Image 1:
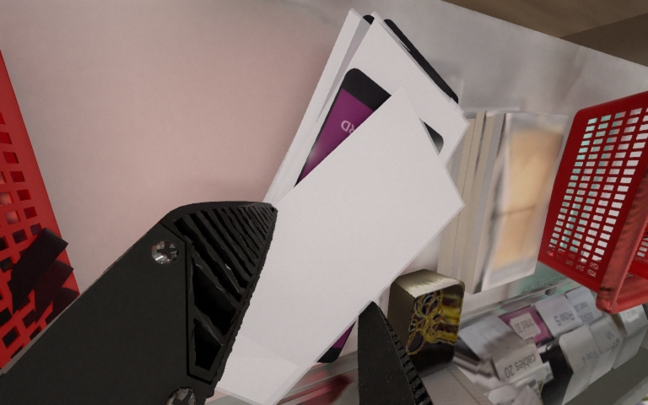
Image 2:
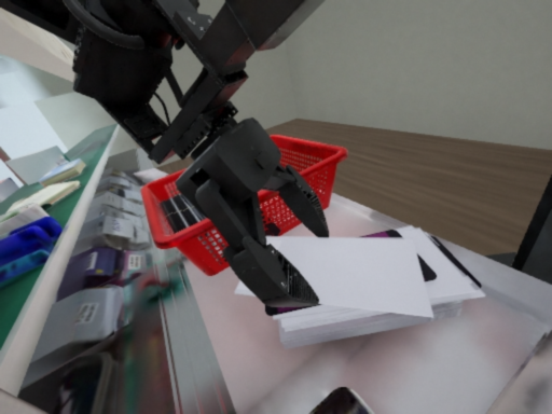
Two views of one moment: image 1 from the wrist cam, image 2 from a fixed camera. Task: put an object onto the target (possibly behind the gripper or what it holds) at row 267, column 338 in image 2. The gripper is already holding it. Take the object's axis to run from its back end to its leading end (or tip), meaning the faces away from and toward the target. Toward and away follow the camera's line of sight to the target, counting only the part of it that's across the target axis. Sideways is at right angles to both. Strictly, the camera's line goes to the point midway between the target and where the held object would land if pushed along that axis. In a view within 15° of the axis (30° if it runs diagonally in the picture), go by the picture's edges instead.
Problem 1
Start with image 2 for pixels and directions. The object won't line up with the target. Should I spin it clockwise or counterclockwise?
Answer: Spin it 22° counterclockwise.

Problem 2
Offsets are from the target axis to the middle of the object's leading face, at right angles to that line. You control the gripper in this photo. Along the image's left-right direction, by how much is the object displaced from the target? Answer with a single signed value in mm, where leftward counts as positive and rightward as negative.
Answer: +14.0 mm

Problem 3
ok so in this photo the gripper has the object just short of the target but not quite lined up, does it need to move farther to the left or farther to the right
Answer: farther to the right
